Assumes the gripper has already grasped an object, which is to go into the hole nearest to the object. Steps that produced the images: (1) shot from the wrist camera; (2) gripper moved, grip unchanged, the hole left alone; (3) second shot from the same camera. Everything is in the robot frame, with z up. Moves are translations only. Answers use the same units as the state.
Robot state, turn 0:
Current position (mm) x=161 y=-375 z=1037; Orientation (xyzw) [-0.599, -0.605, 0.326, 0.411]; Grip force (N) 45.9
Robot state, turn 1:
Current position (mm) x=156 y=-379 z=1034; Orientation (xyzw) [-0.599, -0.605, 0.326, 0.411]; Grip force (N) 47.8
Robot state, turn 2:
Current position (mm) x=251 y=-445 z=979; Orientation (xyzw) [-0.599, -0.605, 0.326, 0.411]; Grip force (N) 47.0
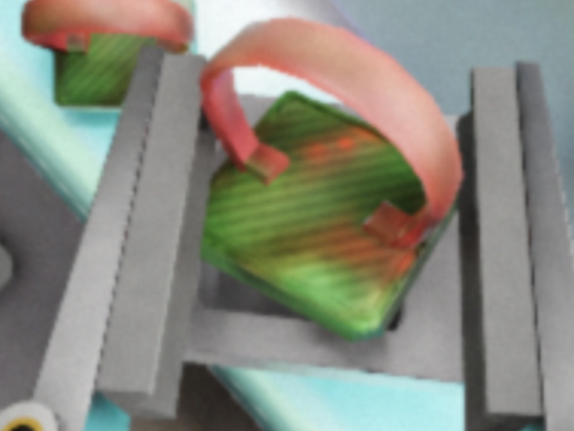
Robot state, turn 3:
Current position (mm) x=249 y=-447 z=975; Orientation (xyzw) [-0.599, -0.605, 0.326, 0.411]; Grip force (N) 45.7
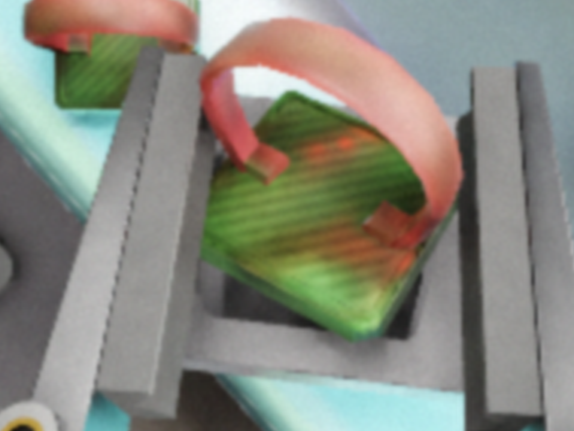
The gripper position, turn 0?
x=161 y=-375 z=1037
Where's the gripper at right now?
x=249 y=-447 z=975
